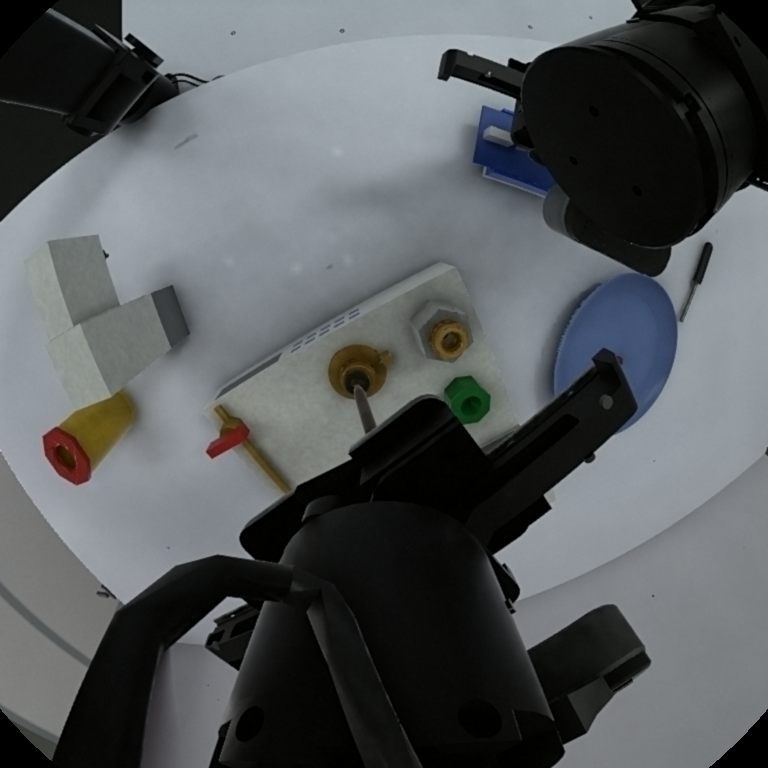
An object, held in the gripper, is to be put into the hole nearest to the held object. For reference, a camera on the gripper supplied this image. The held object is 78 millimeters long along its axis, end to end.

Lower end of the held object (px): (357, 386)
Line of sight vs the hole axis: 24 degrees
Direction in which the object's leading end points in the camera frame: [-0.21, -0.44, 0.88]
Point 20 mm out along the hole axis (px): (357, 397)
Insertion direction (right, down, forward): [-0.10, -0.41, 0.91]
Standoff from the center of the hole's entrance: 2.4 mm
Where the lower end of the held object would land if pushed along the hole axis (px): (357, 385)
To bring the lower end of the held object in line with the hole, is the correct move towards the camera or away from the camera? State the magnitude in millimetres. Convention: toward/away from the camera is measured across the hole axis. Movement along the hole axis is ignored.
Towards, 0.5 mm
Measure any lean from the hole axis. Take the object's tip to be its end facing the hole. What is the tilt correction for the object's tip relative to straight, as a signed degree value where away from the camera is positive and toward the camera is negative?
+2°
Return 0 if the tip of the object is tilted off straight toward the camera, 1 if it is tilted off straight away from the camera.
0
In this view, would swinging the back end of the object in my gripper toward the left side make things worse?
No
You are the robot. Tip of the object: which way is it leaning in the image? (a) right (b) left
b
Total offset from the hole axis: 0.5 mm
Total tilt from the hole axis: 6 degrees
